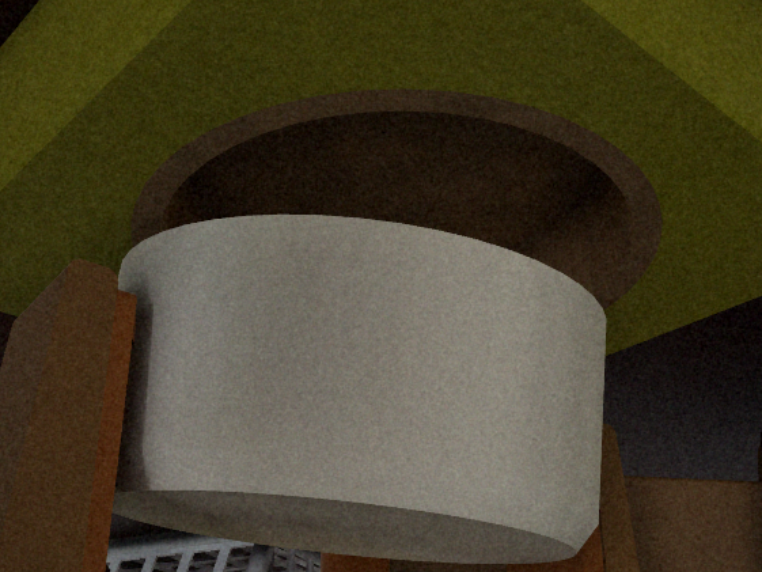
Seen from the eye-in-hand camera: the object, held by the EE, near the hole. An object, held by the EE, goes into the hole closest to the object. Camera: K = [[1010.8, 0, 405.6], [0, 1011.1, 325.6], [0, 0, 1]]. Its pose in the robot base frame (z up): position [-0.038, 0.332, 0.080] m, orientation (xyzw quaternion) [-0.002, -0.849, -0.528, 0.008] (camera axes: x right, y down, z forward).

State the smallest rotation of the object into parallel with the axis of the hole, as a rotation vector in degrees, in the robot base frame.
[8, -7, 0]

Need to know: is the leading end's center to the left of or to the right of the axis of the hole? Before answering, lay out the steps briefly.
Leading end at (363, 314), hole at (397, 257)
Gap along the axis ≈ 8.6 mm
Pushed straight in, it lands at (364, 246)
Its miss has a component of 33.4 px left
Scale that way ≈ 8.89 px/mm
Offset = 33.4 / 8.89 = 3.8 mm
Final answer: left

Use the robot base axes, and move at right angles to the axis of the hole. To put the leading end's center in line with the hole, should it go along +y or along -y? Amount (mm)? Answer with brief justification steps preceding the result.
Move right ≈ 3.8 mm, along [-1.00, 0.01, 0.00]
Move to the far side ≈ 2.6 mm, along [0.01, 1.00, 0.00]
y: 3.8 × 0.01 + 2.6 × 1.0 = 2.6 mm
Final answer: +y, 2.6 mm

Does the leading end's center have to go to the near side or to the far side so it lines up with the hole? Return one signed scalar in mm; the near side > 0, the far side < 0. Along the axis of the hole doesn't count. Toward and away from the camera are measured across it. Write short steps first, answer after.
Leading end at (363, 314), hole at (397, 257)
Gap along the axis ≈ 8.6 mm
Pushed straight in, it lands at (364, 246)
Its miss has a component of 11.8 px to the near side
Scale that way ≈ 4.51 px/mm
Offset = 11.8 / 4.51 = 2.6 mm
Final answer: -2.6

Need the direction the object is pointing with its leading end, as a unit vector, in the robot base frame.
[-0.11, -0.14, -0.98]

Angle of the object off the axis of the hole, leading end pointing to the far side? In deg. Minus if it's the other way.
-8

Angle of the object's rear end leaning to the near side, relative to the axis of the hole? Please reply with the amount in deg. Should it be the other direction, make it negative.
-8

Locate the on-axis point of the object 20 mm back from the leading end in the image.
(341, 500)

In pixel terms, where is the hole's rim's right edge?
(628, 256)

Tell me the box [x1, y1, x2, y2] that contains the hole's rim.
[160, 110, 633, 354]

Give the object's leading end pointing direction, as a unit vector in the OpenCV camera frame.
[0.10, -0.95, 0.31]

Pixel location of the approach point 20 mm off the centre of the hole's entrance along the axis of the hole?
(399, 422)

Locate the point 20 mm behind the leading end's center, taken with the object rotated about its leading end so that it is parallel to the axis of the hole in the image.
(363, 495)

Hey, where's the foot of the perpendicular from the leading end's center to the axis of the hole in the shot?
(398, 325)

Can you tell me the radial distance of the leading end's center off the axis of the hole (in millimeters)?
4.6 mm
